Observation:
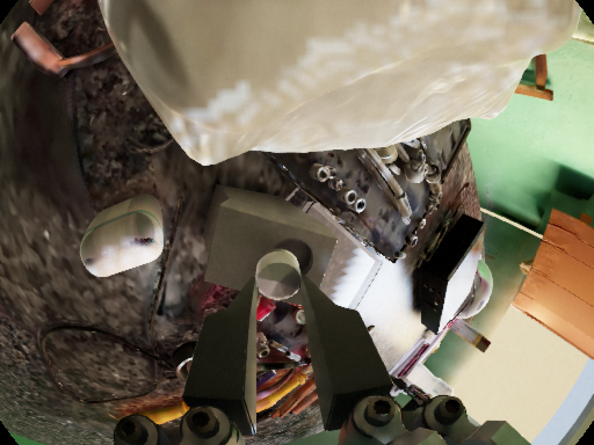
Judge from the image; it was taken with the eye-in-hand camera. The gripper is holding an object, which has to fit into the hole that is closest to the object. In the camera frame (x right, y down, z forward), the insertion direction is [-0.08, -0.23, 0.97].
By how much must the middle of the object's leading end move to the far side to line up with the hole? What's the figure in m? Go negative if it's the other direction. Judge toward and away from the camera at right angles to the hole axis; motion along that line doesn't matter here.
+0.0047
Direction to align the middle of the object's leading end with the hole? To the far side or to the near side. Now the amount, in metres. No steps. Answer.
0.0047 m to the far side
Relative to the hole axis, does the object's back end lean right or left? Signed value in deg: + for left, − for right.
-1
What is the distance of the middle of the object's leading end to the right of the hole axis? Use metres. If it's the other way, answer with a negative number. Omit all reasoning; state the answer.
-0.0067
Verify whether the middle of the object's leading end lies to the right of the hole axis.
No
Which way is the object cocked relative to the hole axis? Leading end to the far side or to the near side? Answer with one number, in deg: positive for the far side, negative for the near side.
-4
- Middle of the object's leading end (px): [277, 267]
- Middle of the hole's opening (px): [291, 259]
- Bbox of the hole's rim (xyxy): [269, 238, 313, 279]
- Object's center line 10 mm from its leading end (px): [278, 278]
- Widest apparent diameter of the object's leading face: 42 px
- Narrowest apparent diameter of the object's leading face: 36 px
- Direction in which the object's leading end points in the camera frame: [-0.10, -0.30, 0.95]
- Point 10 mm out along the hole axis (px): [292, 267]
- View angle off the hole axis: 22 degrees
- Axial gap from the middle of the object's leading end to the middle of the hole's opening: 0.0185 m
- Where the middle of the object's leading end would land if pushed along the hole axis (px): [277, 252]
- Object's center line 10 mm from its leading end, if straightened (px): [278, 277]
